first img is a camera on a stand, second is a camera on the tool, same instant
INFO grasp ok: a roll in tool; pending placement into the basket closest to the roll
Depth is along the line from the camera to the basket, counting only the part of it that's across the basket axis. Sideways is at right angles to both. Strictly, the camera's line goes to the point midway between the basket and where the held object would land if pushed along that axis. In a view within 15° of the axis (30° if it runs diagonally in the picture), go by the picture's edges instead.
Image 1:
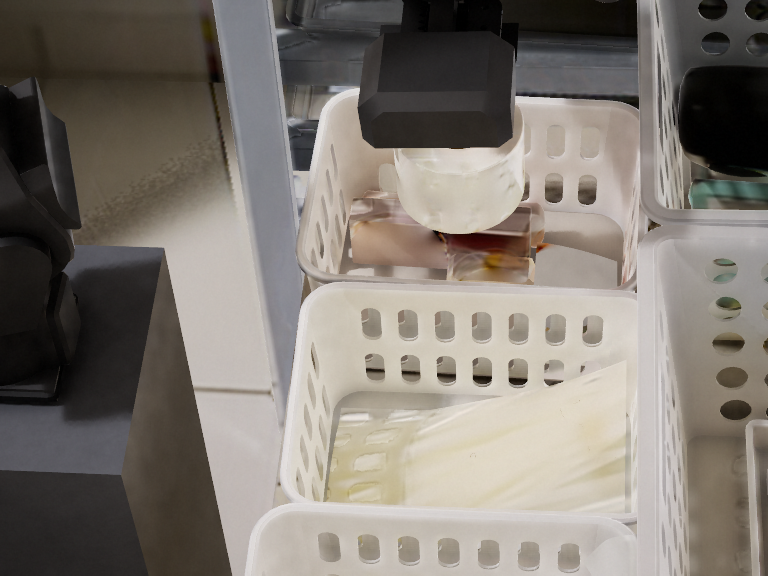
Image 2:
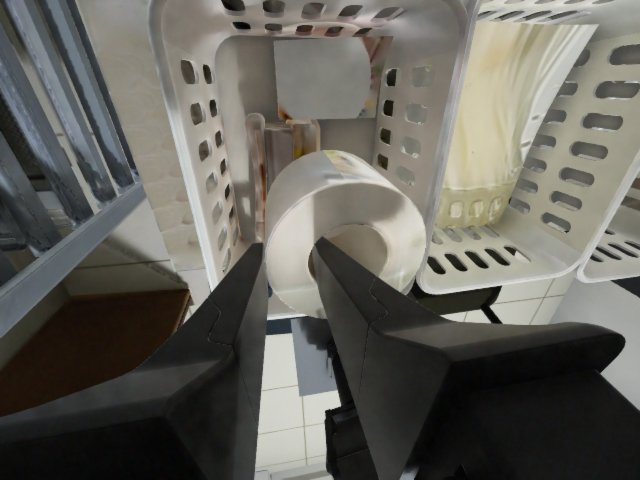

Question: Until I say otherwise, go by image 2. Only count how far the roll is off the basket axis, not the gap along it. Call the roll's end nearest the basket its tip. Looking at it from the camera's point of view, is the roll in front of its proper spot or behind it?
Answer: behind
